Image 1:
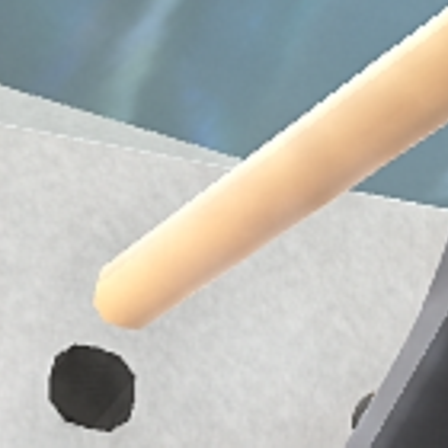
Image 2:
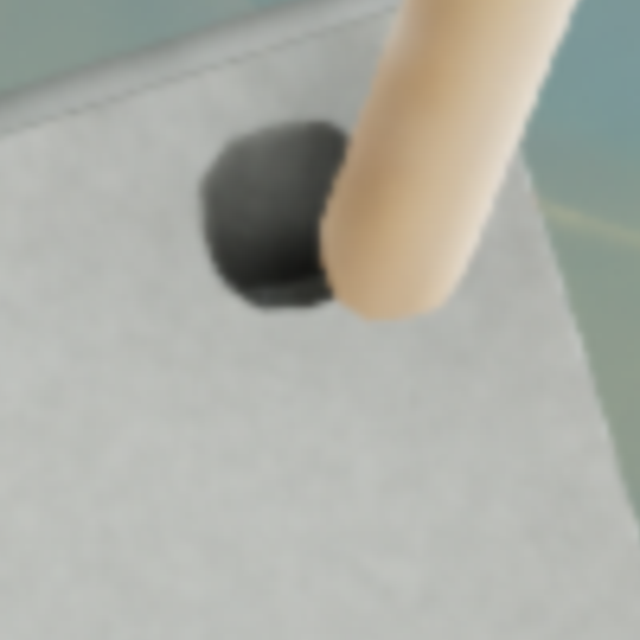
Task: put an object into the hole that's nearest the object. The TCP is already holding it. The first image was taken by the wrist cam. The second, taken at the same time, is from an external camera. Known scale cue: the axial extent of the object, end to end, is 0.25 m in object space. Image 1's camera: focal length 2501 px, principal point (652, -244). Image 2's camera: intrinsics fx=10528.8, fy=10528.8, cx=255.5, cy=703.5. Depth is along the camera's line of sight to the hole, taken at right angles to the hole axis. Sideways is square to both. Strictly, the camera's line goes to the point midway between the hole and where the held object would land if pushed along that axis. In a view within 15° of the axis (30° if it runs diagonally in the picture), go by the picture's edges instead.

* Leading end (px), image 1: (126, 295)
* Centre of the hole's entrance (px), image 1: (92, 387)
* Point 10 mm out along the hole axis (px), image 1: (128, 344)
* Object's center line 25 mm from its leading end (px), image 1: (205, 239)
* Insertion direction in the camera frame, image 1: [-0.51, 0.61, 0.61]
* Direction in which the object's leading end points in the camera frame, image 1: [-0.46, 0.38, 0.80]
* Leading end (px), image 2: (389, 254)
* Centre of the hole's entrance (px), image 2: (294, 215)
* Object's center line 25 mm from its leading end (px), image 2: (433, 142)
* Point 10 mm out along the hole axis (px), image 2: (313, 230)
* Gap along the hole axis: 16.5 mm
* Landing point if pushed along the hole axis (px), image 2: (356, 230)
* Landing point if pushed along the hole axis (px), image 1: (67, 369)
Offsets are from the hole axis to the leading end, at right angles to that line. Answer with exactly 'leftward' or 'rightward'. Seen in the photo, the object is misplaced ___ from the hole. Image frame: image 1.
leftward
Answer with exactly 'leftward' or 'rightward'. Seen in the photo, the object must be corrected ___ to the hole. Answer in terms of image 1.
rightward
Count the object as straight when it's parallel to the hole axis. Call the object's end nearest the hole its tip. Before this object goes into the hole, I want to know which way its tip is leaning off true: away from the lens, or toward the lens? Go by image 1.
Away from the lens
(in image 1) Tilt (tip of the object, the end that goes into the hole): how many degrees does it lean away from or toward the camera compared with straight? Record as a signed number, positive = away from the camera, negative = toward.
16°
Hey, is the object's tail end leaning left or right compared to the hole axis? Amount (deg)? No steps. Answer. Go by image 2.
1° left
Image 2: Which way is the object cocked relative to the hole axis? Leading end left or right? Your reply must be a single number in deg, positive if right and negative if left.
1
